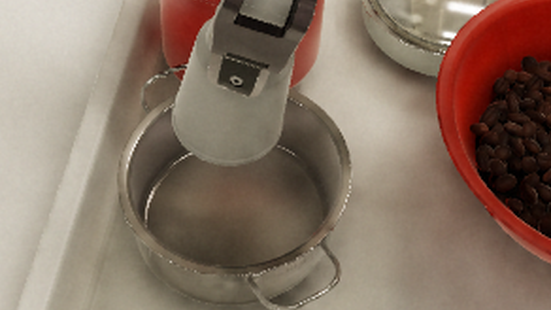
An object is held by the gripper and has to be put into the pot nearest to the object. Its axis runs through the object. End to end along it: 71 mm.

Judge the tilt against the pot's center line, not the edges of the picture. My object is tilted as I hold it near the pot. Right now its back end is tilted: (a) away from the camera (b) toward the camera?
b
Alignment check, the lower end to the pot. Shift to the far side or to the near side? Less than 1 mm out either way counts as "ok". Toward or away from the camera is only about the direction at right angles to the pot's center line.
Near side
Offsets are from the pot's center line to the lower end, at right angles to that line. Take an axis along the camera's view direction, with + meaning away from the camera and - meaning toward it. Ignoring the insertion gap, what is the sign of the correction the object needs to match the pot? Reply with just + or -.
-
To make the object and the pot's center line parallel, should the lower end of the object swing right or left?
Right
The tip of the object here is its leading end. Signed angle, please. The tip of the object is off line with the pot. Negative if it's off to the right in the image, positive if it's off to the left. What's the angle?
8°
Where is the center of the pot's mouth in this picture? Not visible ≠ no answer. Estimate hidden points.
(236, 168)
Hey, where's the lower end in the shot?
(227, 118)
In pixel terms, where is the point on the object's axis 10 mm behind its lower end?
(231, 104)
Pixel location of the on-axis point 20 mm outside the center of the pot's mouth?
(237, 141)
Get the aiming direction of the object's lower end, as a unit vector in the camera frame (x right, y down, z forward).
[-0.27, 0.67, 0.69]
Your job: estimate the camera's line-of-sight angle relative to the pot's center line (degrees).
34°
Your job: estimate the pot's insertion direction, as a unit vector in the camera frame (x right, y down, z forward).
[-0.13, 0.72, 0.68]
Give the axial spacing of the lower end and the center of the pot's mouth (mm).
17.0 mm
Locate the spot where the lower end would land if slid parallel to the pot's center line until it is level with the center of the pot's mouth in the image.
(227, 141)
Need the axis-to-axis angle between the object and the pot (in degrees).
9°
